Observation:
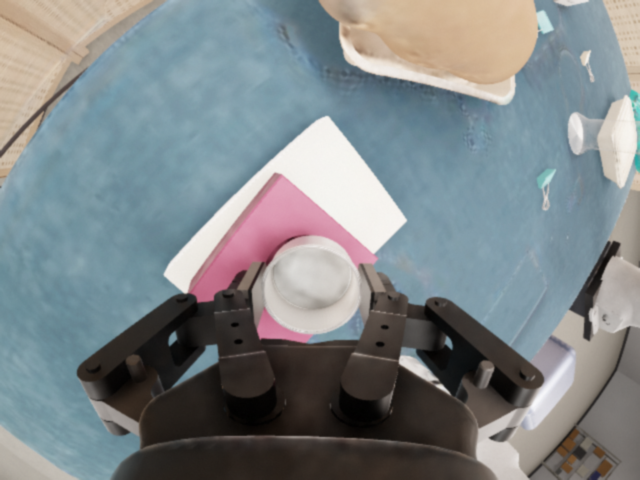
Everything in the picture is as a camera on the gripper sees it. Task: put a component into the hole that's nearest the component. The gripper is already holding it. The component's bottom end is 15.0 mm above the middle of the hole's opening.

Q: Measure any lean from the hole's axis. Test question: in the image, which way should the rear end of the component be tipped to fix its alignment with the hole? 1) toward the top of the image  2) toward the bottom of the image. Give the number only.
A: 1
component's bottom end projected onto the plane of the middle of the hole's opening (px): [305, 265]
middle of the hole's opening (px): [303, 274]
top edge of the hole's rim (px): [303, 234]
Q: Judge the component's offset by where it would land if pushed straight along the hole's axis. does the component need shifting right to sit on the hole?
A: no
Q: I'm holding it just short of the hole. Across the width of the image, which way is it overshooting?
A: To the right.
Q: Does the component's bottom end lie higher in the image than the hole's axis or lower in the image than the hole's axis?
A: higher
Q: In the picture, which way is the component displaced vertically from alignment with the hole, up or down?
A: Up
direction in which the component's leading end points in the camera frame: [-0.02, -0.32, 0.95]
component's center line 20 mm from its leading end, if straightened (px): [322, 289]
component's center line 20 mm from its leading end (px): [311, 291]
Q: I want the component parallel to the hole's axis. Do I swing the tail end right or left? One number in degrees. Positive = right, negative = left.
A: +15.7
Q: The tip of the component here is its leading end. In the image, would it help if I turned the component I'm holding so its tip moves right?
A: No
